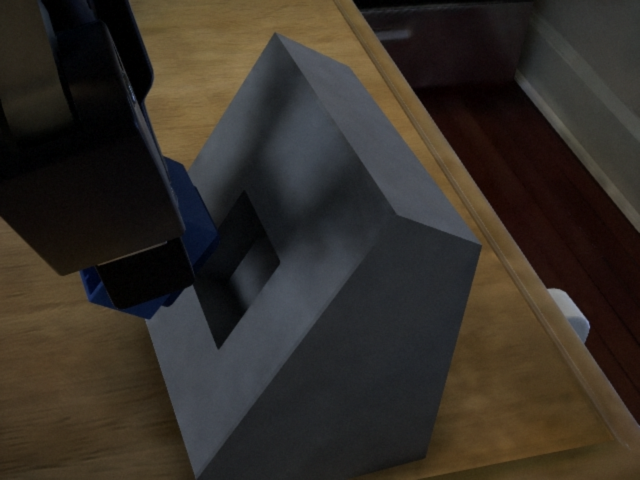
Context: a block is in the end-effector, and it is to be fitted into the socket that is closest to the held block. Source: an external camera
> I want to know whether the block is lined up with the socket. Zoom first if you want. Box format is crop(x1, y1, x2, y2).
crop(30, 110, 370, 450)
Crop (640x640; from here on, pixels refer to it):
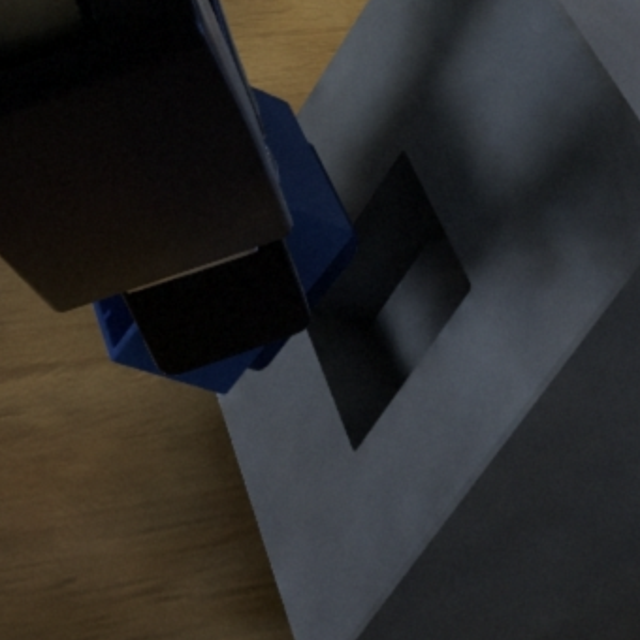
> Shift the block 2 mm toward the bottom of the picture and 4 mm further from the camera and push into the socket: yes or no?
No. That move goes the wrong way. Swing the block's rear end 4 deg toward the bottom of the picture and 5 deg further from the camera, pivoting on its leading end. Shift the block 2 mm toward the bottom of the picture and 4 mm nearer to the camera. Then slide it straight in.
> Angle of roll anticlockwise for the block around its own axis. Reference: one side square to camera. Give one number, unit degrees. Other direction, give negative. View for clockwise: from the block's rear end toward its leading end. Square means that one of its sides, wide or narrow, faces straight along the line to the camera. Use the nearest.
-29
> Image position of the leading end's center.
(284, 255)
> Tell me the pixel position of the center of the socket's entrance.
(379, 298)
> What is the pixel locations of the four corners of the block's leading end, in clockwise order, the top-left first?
(309, 134), (365, 246), (258, 381), (211, 264)
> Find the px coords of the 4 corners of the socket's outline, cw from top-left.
(403, 148), (472, 287), (354, 453), (298, 307)
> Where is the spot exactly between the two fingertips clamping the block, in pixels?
(212, 244)
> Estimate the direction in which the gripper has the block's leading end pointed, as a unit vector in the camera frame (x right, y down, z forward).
[0.70, 0.29, 0.65]
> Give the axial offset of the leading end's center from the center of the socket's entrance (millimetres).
15 mm
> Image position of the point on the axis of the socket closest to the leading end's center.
(294, 274)
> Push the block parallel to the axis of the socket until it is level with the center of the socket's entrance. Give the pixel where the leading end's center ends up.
(368, 279)
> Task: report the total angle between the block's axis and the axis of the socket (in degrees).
6 deg
